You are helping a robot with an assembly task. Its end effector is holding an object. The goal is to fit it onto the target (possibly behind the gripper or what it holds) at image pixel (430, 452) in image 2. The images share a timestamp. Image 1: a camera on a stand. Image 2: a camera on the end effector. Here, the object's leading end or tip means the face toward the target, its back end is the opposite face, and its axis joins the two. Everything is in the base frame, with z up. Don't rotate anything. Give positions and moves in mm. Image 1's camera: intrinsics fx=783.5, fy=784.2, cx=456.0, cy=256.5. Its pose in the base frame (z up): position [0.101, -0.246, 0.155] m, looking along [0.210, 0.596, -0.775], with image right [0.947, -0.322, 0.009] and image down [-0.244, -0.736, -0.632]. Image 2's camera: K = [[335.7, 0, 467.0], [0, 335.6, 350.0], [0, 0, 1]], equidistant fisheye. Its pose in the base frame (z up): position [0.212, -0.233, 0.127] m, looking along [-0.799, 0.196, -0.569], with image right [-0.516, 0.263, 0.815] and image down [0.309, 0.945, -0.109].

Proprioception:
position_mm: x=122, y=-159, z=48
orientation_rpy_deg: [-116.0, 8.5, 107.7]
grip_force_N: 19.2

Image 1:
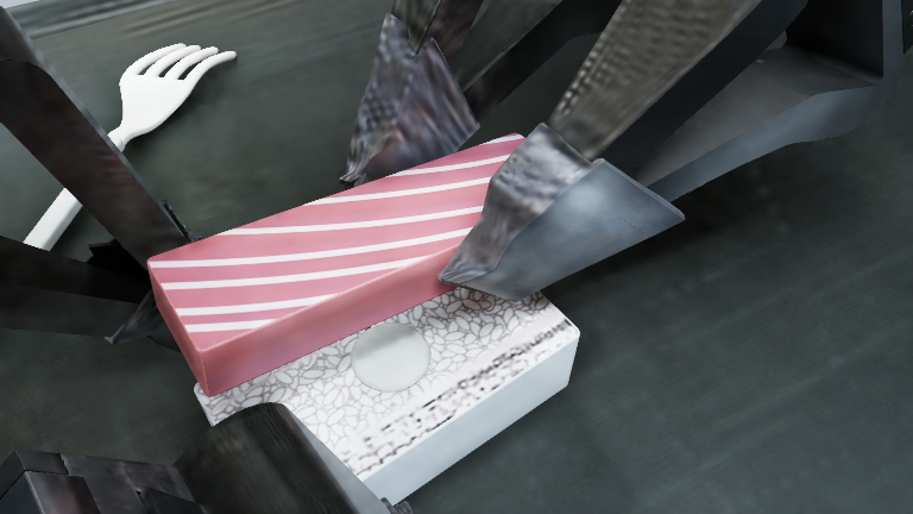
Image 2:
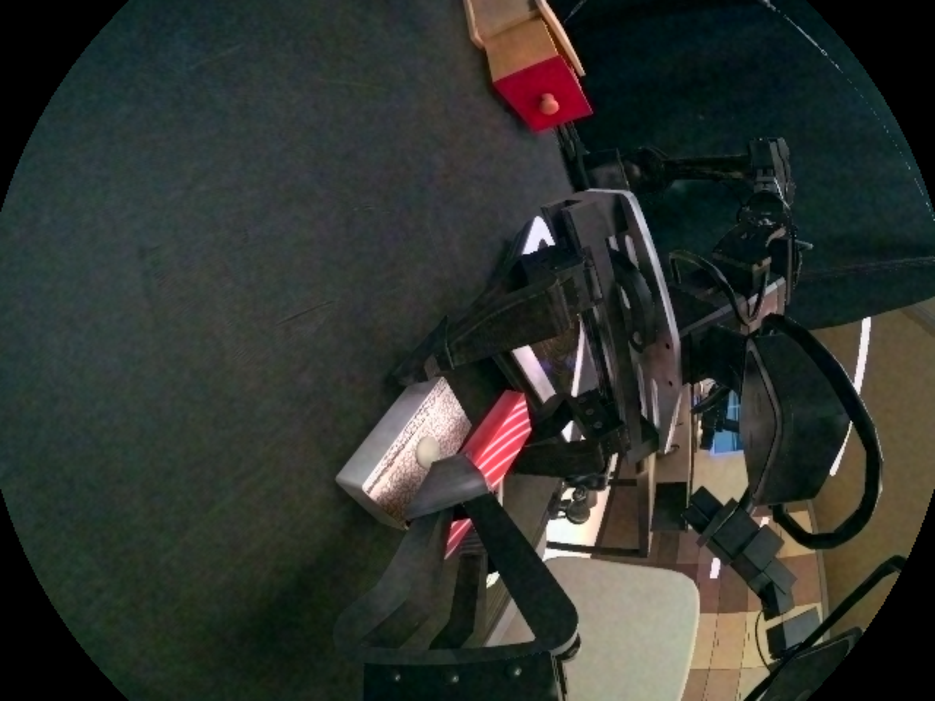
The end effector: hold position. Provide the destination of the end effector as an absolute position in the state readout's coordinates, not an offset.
x=122, y=-159, z=48
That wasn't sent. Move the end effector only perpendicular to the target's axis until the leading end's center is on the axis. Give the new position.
x=120, y=-163, z=48
